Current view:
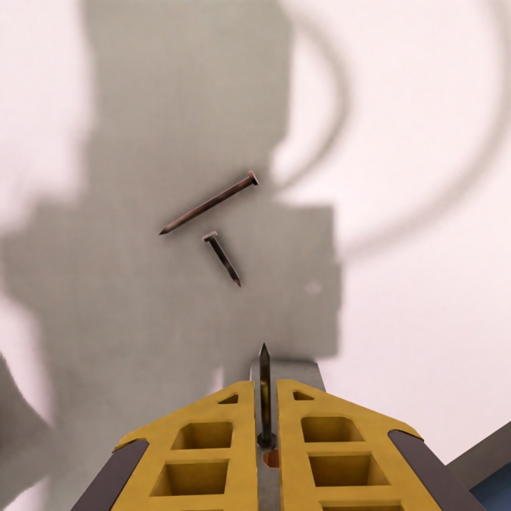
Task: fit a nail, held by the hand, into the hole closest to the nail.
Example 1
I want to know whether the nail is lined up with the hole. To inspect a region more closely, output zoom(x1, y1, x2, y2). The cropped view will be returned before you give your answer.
zoom(200, 351, 360, 511)
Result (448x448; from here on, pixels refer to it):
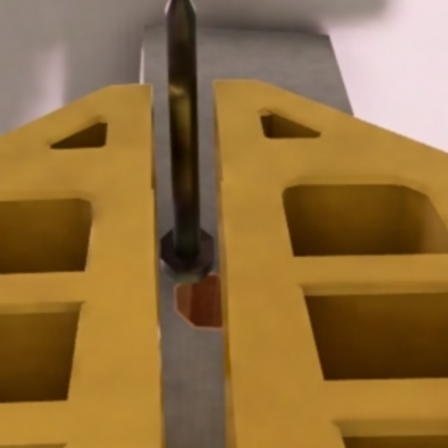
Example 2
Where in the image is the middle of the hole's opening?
[206, 300]
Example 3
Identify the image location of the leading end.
[187, 258]
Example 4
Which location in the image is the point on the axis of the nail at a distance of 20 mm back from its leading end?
[183, 106]
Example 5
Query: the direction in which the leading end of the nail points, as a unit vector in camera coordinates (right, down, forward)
[0.03, 0.94, 0.35]
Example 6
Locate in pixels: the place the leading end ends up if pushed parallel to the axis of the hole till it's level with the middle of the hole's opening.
[182, 313]
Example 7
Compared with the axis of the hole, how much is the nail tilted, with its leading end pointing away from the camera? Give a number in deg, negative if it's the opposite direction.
5
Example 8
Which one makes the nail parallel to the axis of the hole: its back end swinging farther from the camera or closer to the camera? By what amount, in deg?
5 degrees farther
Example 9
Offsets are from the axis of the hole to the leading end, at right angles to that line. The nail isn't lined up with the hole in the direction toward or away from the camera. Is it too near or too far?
Too near
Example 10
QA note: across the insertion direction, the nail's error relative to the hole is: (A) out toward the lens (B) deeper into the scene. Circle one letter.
A
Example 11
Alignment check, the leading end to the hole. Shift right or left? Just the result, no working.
right
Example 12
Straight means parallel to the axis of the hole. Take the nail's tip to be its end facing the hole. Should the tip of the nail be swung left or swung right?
It should be swung left.
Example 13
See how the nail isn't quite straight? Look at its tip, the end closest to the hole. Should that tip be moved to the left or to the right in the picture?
Left
